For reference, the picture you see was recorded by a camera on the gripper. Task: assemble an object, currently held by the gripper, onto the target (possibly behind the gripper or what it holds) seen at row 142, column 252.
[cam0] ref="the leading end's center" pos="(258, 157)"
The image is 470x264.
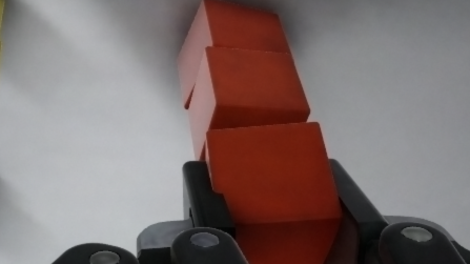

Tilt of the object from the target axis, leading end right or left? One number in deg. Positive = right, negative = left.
2.7

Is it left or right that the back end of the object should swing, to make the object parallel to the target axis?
right

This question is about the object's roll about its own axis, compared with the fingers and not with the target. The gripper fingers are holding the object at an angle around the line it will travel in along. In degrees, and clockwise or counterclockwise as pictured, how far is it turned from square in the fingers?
5.2 degrees, counterclockwise

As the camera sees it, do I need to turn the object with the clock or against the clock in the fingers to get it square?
with

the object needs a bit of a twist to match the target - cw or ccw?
cw

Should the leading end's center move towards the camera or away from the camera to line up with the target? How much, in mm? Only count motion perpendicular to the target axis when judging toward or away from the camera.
13 mm away

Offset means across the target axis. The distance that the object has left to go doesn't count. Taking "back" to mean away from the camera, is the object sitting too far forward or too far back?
too far forward

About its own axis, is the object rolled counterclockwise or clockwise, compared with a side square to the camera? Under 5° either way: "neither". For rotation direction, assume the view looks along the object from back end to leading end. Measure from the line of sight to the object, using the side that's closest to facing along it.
clockwise

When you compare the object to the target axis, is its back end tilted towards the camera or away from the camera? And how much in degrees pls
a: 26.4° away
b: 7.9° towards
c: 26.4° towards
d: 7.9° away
d

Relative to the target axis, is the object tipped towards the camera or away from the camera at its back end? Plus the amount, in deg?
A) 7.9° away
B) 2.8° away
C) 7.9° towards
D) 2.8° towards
A
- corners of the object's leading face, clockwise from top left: (205, 128), (319, 119), (306, 183), (205, 191)
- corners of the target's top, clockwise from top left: (216, 102), (313, 111), (283, 178), (195, 172)
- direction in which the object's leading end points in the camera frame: [-0.03, -0.80, 0.61]
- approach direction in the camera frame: [-0.03, -0.70, 0.71]
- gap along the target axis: 18 mm
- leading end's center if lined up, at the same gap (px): (264, 192)
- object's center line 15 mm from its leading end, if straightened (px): (270, 205)
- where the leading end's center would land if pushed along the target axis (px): (246, 108)
